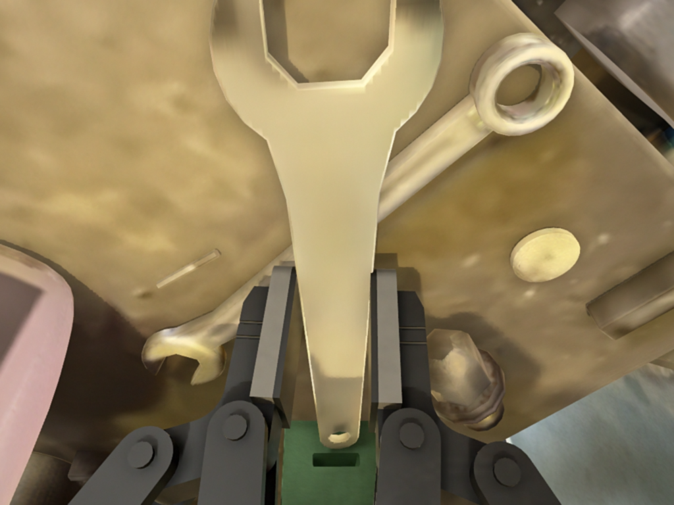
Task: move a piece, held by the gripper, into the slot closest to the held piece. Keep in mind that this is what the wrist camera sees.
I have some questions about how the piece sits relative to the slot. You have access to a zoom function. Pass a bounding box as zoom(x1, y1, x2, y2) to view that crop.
zoom(280, 370, 400, 490)
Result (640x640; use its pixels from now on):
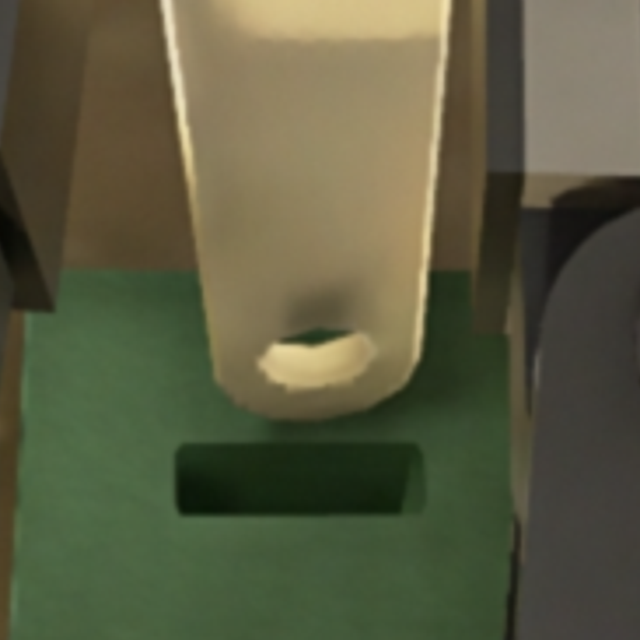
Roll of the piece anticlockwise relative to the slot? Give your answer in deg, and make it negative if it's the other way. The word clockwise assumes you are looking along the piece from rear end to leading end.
4
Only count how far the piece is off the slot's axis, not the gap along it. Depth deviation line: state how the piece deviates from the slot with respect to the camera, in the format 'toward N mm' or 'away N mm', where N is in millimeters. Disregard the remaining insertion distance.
away 5 mm
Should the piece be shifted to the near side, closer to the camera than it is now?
Yes
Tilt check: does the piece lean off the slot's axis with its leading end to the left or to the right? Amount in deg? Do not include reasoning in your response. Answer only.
right, 4°
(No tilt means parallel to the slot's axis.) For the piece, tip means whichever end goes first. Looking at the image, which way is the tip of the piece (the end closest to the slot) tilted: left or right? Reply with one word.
right
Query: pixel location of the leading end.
[317, 403]
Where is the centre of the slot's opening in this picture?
[300, 478]
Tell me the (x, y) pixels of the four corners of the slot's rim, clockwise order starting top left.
[174, 442], [422, 441], [427, 515], [173, 516]
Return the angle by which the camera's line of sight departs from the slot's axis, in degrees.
24°
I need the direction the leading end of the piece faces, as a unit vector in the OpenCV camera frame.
[0.02, 0.75, 0.67]
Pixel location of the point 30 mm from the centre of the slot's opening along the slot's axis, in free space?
[328, 273]
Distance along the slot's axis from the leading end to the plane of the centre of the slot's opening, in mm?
1 mm
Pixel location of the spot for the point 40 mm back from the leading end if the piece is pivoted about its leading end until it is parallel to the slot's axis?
[358, 111]
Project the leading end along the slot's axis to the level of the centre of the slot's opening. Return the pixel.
[316, 411]
